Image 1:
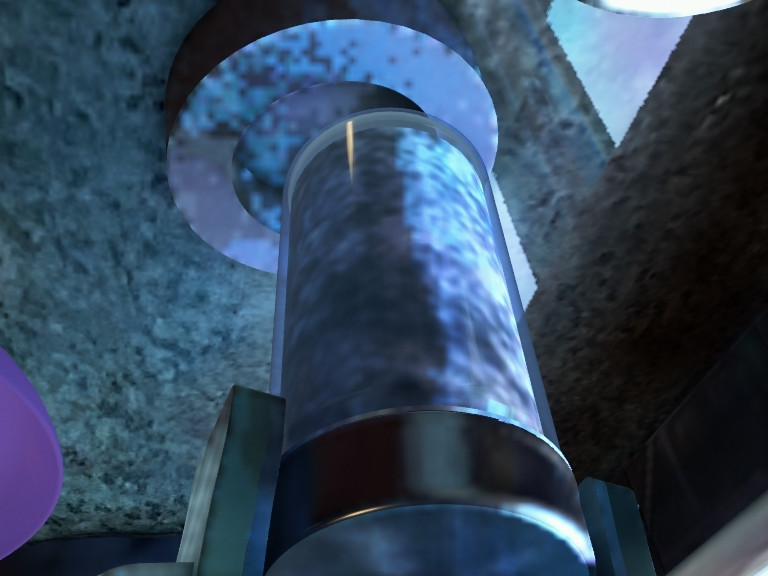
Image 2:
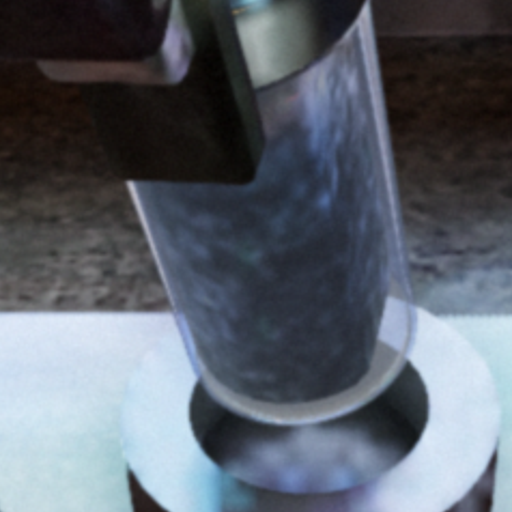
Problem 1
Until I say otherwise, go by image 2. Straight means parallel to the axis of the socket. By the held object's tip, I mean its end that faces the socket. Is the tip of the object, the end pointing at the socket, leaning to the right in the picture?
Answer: Yes

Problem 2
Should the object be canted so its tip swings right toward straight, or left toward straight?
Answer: Left

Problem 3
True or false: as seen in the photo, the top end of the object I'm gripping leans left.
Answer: True

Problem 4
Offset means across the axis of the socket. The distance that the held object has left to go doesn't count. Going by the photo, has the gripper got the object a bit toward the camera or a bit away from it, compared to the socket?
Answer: A bit away from the camera, 9.2 mm.

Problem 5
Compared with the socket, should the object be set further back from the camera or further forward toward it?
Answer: Further forward

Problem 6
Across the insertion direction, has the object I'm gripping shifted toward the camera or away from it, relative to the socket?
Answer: It has shifted away from the camera.

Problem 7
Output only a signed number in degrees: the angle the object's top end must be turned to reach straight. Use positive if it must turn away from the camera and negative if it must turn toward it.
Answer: 9

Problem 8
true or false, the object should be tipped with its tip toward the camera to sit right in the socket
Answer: true
